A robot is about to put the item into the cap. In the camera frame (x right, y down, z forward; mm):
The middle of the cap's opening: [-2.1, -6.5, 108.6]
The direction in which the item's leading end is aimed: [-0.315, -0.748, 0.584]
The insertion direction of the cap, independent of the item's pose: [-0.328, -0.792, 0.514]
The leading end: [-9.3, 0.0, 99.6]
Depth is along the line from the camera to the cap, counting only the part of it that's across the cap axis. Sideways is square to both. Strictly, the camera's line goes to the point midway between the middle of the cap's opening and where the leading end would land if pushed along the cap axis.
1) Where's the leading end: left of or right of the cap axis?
left

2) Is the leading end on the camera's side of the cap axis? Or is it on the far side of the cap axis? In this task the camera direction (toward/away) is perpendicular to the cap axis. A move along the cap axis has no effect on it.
camera's side

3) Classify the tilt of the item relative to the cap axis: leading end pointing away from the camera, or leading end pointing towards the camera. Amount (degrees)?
5° away
